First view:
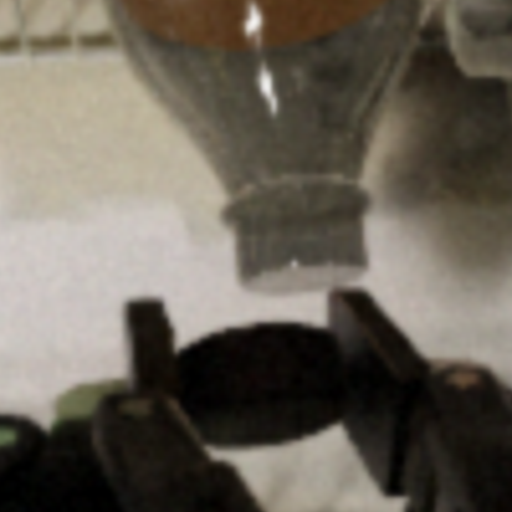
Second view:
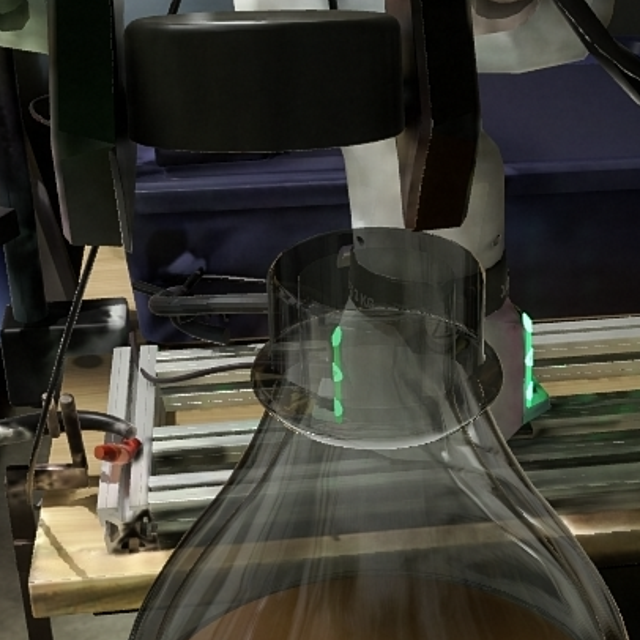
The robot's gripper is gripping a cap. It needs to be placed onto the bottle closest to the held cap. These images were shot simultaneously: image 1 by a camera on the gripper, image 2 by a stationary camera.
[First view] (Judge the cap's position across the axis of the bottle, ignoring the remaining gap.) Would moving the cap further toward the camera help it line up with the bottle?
No
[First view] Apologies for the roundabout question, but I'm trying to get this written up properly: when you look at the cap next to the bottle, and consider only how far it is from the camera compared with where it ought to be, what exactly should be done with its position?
Move it farther from the camera
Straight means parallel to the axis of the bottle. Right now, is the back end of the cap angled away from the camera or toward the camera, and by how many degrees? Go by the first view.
Toward the camera, 12 degrees
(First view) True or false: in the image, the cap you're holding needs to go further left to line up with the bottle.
False
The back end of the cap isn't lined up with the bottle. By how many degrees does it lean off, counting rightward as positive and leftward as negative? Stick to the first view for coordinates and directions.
+4°
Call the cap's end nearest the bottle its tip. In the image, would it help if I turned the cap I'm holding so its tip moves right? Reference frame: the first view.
Yes
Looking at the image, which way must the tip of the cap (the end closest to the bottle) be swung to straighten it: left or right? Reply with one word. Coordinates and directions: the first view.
right
